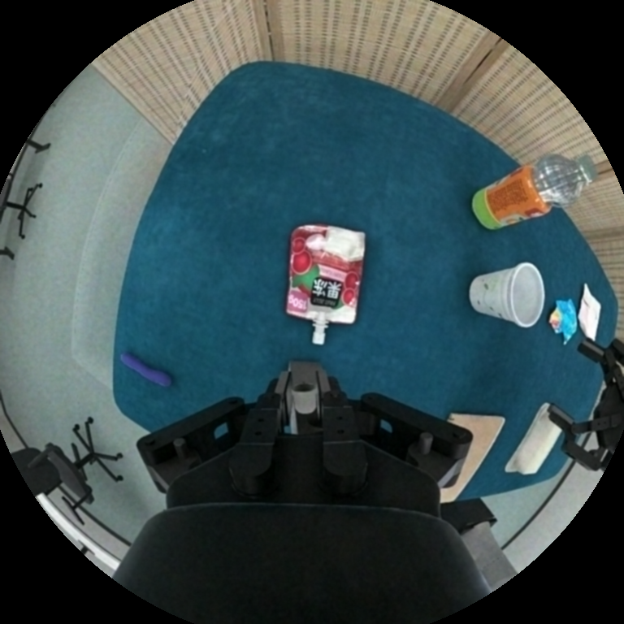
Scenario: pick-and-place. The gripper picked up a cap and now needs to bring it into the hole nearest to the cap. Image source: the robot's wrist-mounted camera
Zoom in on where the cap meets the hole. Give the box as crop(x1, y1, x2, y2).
crop(240, 360, 350, 470)
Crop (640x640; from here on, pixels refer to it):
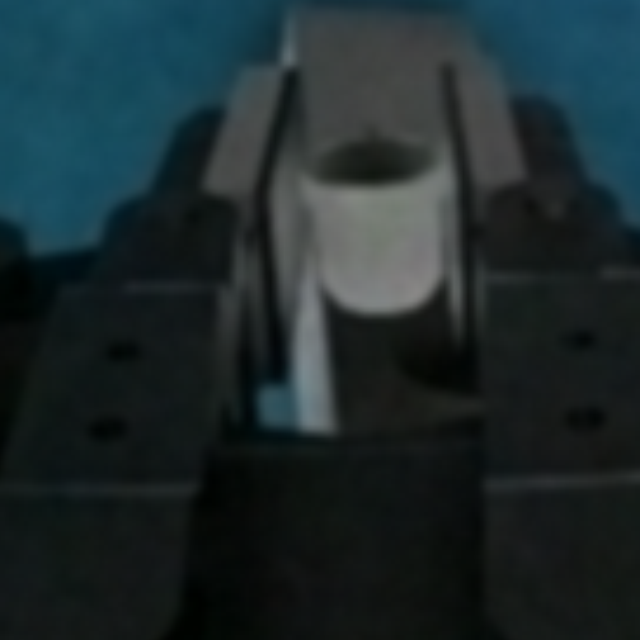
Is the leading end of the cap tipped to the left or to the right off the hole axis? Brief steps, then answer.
Leading end at (383, 289)
10 mm back along its center line: (377, 214)
If it were straight, that would be at (390, 215)
The difference has a component of 13.1 px to the left
At about 8.63 px/mm, that's 13.1 / 8.63 = 1.5 mm
Its back end leans asin(1.5 / 10) = 9° that way, so its leading end points to the right
=> Right
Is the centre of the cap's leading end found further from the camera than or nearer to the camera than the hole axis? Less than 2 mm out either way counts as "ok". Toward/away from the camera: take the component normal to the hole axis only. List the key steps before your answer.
Leading end at (383, 289), hole at (474, 350)
Gap along the axis ≈ 4.7 mm
Pushed straight in, it lands at (380, 323)
Its miss has a component of 17.5 px further from the camera
Scale that way ≈ 4.24 px/mm
Offset = 17.5 / 4.24 = 4.1 mm
=> Further
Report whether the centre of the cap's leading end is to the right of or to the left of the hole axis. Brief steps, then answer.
Leading end at (383, 289), hole at (474, 350)
Gap along the axis ≈ 4.7 mm
Pushed straight in, it lands at (380, 323)
Its miss has a component of 96.6 px to the left
Scale that way ≈ 8.48 px/mm
Offset = 96.6 / 8.48 = 11.4 mm
=> Left
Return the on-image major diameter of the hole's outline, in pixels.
175
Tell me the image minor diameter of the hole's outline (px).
90
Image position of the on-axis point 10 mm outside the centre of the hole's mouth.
(483, 277)
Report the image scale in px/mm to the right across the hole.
8.6
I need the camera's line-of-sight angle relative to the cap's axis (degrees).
63
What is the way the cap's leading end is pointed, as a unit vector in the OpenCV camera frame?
[0.06, 1.00, 0.05]
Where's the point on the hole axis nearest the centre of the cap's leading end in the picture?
(478, 316)
